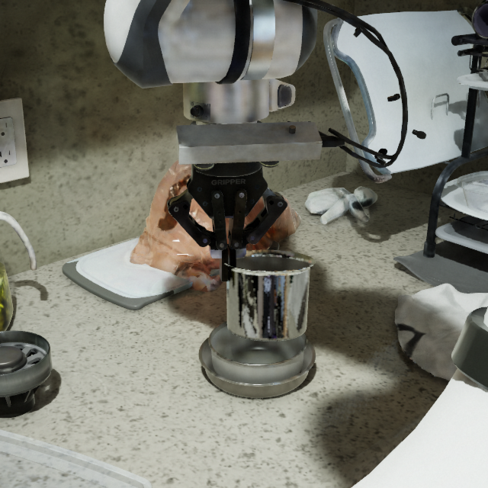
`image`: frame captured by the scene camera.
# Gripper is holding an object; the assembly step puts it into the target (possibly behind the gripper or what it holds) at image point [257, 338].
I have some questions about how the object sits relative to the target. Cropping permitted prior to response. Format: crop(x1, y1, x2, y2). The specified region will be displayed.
crop(160, 210, 390, 440)
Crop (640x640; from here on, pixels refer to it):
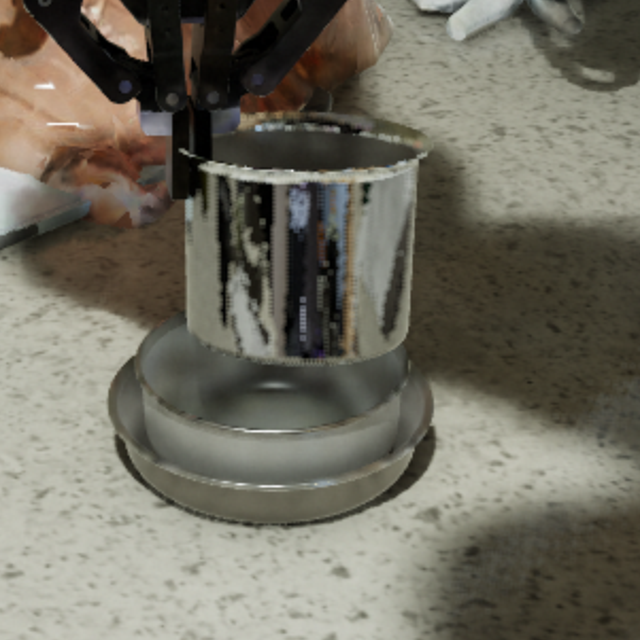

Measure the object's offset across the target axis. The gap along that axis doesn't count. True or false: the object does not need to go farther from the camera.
True

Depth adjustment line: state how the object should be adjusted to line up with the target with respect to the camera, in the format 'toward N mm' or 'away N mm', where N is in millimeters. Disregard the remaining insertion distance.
toward 4.9 mm

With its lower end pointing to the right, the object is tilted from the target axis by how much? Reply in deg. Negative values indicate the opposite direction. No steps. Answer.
0

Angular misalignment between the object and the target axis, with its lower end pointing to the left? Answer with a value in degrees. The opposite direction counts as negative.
0

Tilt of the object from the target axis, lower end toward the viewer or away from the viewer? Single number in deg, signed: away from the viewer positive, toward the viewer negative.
-11

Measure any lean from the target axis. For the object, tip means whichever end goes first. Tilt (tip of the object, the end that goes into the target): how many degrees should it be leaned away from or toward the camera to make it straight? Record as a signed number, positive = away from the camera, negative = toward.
11°

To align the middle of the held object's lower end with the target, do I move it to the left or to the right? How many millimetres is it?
Left, 10.1 mm

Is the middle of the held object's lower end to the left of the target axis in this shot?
No

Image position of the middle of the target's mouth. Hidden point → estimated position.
(272, 358)

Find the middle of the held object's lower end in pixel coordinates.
(297, 332)

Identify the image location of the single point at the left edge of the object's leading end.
(189, 329)

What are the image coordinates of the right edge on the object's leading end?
(405, 334)

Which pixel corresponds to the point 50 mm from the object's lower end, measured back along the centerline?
(300, 213)

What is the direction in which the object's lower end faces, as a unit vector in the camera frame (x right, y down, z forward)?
[-0.02, 0.98, 0.21]

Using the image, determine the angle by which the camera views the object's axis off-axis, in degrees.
72 degrees

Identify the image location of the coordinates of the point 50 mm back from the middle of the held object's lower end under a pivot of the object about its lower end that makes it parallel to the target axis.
(299, 221)

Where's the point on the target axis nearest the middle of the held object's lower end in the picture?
(272, 337)

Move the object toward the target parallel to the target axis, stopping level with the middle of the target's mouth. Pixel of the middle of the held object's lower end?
(296, 353)
